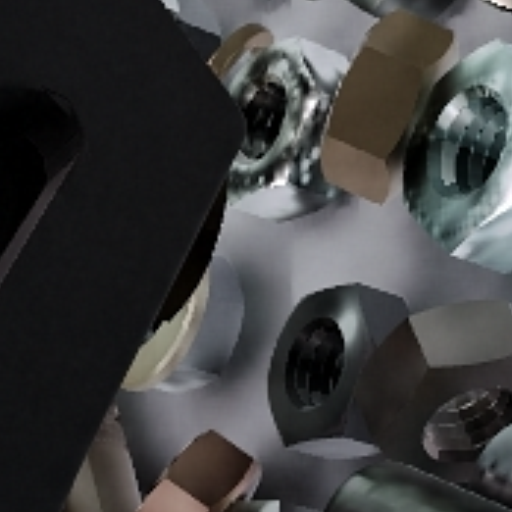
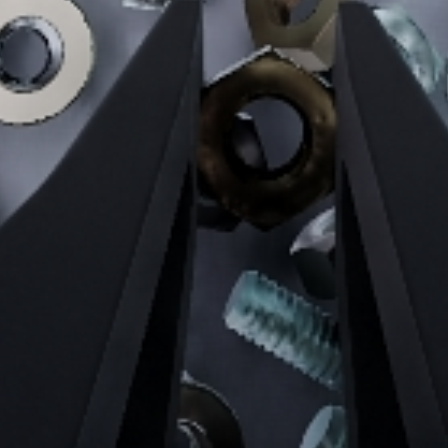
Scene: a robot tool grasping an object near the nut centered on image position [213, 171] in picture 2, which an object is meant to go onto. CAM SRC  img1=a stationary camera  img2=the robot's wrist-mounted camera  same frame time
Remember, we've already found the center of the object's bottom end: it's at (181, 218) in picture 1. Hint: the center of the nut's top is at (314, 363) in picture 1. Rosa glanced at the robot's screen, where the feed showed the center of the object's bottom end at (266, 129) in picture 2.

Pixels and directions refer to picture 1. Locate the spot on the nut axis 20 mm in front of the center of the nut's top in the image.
(101, 301)
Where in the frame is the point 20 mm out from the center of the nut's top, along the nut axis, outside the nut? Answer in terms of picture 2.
(231, 205)
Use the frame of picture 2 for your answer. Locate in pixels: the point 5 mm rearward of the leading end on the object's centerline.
(267, 136)
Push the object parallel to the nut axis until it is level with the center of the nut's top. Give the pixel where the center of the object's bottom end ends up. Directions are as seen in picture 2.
(248, 112)
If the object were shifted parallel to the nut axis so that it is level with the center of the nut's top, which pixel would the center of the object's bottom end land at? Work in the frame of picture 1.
(345, 272)
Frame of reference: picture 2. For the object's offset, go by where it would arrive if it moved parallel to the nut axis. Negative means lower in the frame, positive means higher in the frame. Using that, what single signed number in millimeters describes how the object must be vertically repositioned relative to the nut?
-6.4 mm
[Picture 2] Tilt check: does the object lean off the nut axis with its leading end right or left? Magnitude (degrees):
7.0° right
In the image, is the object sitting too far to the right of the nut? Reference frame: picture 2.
Yes
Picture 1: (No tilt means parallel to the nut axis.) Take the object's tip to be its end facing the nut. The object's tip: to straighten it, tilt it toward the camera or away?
Away, by 5.7°.
